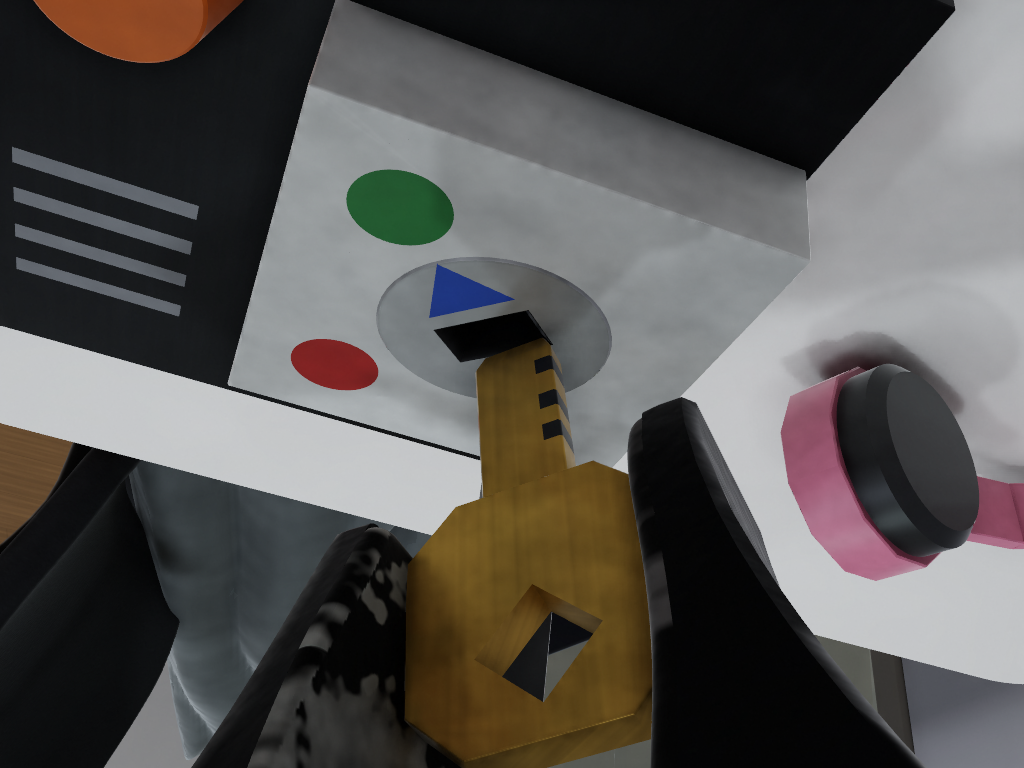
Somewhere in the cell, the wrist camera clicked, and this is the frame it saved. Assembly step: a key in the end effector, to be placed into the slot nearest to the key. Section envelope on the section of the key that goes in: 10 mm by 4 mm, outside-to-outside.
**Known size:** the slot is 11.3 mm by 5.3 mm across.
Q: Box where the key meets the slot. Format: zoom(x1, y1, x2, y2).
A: zoom(320, 190, 720, 590)
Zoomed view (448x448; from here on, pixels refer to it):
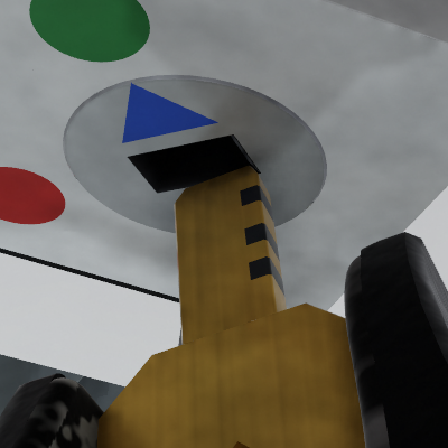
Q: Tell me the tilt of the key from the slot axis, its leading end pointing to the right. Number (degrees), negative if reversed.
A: -9
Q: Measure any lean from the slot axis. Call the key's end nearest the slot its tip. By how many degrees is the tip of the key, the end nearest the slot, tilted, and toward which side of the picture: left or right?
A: 9° to the left
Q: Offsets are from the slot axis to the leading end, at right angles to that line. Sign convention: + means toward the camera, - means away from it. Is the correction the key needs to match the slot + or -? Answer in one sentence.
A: The correction is -.
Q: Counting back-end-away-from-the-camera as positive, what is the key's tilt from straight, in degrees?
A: -15 degrees
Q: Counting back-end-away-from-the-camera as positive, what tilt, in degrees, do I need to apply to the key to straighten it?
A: 15 degrees
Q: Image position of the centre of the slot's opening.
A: [193, 164]
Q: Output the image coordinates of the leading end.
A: [220, 182]
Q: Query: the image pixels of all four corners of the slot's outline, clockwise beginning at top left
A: [134, 158], [230, 139], [253, 170], [159, 189]
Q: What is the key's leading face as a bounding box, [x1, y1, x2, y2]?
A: [177, 159, 262, 204]
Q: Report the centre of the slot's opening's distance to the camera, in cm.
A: 13.7 cm
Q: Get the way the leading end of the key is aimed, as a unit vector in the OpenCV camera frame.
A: [-0.06, -0.67, 0.74]
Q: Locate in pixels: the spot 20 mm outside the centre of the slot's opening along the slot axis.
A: [170, 318]
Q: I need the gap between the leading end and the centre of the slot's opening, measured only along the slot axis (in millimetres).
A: 2.4
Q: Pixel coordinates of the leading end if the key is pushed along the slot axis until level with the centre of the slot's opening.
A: [222, 165]
